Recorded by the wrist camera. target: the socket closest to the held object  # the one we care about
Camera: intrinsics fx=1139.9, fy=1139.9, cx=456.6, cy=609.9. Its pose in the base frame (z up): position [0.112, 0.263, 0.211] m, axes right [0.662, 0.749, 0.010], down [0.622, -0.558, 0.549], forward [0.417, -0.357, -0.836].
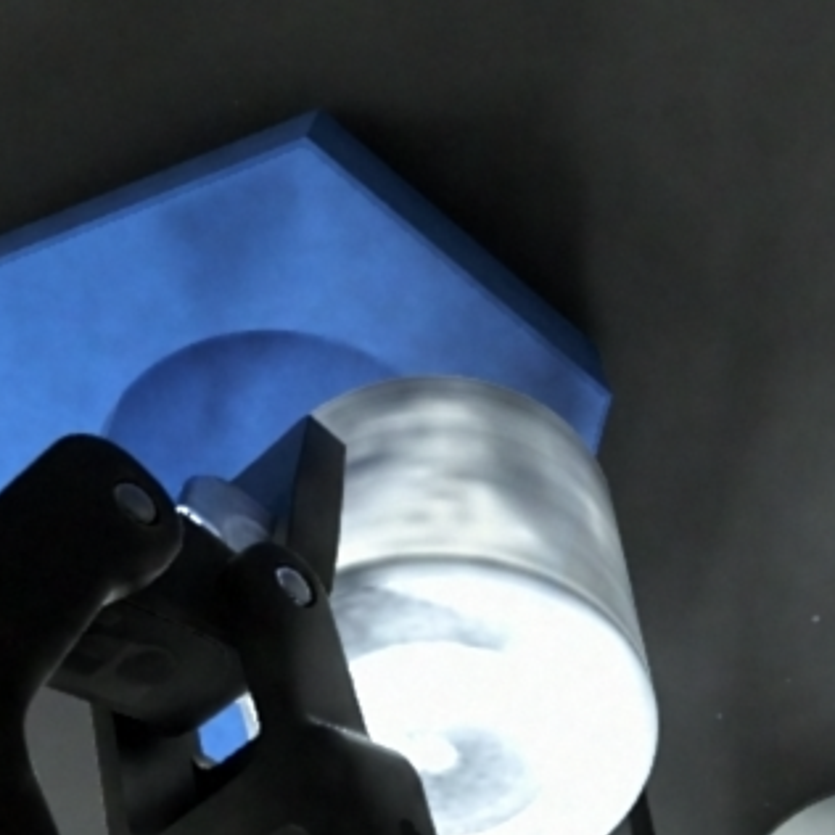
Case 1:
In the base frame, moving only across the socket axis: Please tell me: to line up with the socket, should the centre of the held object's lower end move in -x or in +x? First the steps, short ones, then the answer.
Move right ≈ -24.8 mm, along [0.79, 0.62, 0.00]
Move away from the camera ≈ 0.1 mm, along [0.62, -0.79, 0.00]
x: -24.8 × 0.79 + 0.1 × 0.62 = -19.5 mm
=> -x
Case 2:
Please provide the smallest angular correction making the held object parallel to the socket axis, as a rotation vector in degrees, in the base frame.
[-2, -3, 0]
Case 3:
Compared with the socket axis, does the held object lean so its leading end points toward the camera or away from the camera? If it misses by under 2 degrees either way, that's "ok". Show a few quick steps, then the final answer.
If it were straight, the held object would be seen about 30° from end-on
It's seen about 33° from end-on
Its tail end leans 33 - 30 = 3° away from the camera, so its leading end points toward the camera
=> Toward
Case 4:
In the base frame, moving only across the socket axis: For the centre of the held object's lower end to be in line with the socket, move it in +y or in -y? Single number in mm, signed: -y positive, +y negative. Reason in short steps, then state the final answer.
Move right ≈ -24.8 mm, along [0.79, 0.62, 0.00]
Move away from the camera ≈ 0.1 mm, along [0.62, -0.79, 0.00]
y: -24.8 × 0.62 + 0.1 × -0.79 = -15.5 mm
=> 15.5
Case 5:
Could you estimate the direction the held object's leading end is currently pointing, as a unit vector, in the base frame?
[-0.04, 0.03, -1.00]
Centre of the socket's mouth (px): (267, 511)
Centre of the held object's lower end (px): (418, 542)
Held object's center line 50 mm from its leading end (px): (413, 755)
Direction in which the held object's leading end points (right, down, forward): [-0.01, -0.59, 0.80]
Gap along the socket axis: 2.4 mm
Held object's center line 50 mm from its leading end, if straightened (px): (411, 739)
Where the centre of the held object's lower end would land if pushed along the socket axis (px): (418, 534)
